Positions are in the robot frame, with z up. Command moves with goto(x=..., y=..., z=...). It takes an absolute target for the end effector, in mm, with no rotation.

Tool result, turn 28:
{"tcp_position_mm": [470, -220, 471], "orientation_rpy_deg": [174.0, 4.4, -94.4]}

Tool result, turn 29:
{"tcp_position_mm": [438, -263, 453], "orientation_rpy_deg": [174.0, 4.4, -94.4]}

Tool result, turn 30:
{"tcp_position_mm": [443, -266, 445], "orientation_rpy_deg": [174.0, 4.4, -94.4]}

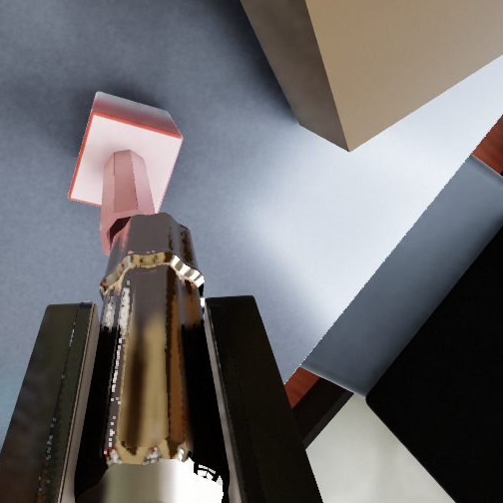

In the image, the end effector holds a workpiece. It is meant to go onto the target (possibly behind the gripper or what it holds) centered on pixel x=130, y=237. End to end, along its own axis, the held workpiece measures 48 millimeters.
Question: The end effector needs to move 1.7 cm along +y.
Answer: goto(x=443, y=-249, z=445)

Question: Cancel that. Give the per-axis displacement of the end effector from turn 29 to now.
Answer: [5, -3, -8]
